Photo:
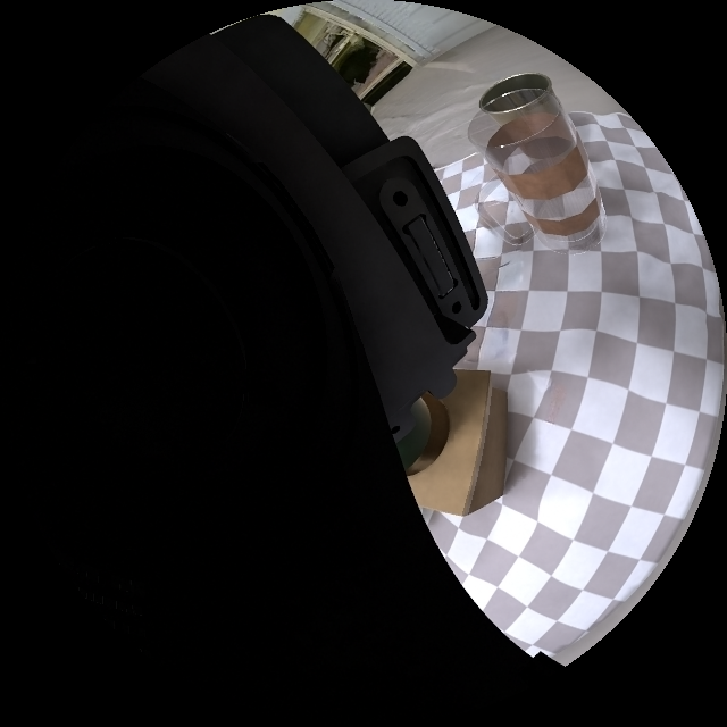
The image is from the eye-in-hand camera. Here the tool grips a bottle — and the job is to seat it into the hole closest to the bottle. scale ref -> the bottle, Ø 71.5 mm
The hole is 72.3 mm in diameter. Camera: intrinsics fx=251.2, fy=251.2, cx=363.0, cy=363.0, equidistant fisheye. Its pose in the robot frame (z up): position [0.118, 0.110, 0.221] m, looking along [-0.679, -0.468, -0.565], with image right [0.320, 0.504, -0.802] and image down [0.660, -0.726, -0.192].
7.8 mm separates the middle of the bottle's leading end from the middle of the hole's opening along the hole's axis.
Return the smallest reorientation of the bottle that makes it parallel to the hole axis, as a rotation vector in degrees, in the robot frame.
[-2, 9, -5]
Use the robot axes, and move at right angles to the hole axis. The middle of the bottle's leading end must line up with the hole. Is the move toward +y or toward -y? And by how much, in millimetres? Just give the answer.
+y, 9.5 mm
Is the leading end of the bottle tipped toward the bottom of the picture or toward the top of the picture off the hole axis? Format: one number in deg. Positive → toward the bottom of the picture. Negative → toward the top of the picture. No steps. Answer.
9.1
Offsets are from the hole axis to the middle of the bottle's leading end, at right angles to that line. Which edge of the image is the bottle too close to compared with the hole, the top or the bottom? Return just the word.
bottom
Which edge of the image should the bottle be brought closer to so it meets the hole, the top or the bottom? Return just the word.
top
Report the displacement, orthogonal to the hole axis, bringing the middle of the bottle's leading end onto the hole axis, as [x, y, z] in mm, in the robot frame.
[0.3, 9.5, -5.1]
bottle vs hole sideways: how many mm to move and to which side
10.2 mm, right
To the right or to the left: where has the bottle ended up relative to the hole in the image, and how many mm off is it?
To the left, 10.2 mm
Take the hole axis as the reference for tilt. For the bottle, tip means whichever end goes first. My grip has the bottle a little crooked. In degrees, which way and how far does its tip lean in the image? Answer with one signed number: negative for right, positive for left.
-6.1°
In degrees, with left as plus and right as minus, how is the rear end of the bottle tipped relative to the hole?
+6.1°
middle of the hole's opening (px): (400, 428)
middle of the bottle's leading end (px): (383, 432)
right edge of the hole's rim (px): (449, 417)
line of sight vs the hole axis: 27.6°
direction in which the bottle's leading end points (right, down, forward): [0.55, 0.60, 0.57]
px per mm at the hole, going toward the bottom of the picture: 1.3
